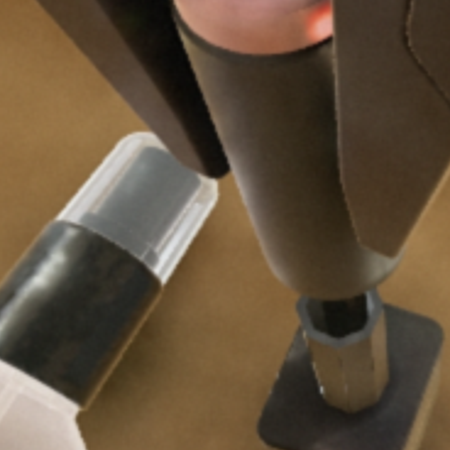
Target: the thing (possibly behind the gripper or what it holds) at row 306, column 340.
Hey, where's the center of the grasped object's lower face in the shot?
(336, 233)
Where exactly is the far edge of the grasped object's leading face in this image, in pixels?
(325, 173)
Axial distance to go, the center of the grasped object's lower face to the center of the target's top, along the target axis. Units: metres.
0.032 m
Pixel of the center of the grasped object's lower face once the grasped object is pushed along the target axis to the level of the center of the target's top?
(350, 319)
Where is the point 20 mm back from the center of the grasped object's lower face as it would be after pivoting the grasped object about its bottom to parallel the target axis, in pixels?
(323, 152)
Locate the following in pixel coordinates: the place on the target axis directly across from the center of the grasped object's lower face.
(323, 217)
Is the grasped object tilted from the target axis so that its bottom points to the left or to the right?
Right
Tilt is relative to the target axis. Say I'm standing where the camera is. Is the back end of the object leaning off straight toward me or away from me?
Away
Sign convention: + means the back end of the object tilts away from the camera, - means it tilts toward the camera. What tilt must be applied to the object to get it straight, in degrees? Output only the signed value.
-5
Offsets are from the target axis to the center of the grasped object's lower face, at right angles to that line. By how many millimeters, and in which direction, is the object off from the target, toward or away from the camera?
2 mm toward the camera
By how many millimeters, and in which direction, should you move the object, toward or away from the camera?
2 mm away from the camera
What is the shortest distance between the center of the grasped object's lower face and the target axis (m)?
0.003
